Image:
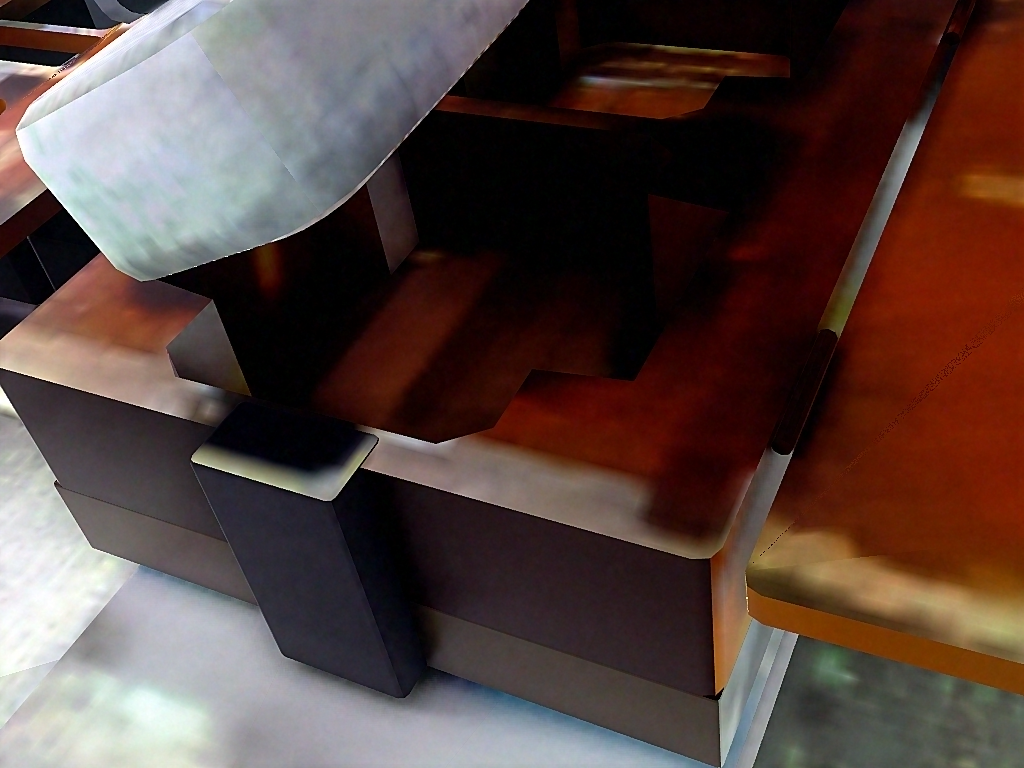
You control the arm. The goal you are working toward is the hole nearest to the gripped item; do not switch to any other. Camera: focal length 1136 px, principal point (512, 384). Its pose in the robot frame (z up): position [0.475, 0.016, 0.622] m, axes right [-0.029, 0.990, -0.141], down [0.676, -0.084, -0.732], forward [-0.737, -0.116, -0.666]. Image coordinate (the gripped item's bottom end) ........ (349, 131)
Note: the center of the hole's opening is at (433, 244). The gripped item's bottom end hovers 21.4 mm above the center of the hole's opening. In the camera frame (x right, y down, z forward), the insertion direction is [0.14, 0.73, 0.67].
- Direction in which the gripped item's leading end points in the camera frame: [0.50, 0.74, 0.45]
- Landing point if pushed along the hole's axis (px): (377, 237)
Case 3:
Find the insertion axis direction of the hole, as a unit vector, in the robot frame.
[0.00, 0.00, -1.00]
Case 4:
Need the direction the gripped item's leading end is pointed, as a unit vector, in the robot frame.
[0.15, 0.38, -0.91]
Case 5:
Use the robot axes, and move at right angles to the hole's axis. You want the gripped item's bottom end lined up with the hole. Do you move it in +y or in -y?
+y
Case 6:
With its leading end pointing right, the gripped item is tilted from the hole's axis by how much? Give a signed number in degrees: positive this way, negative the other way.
+20
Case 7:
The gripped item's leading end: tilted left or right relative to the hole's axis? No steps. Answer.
Right
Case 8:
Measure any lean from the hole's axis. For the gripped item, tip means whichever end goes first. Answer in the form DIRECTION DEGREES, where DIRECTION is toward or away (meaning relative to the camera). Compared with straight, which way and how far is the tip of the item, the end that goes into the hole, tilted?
toward 15
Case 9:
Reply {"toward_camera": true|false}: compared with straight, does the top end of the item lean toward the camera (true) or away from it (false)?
{"toward_camera": false}
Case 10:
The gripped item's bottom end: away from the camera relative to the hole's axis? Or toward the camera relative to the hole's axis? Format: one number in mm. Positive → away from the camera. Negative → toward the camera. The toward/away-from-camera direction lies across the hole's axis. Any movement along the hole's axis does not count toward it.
+6.1
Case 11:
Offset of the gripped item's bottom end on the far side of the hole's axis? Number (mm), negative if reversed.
+6.1
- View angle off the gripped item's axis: 78 degrees
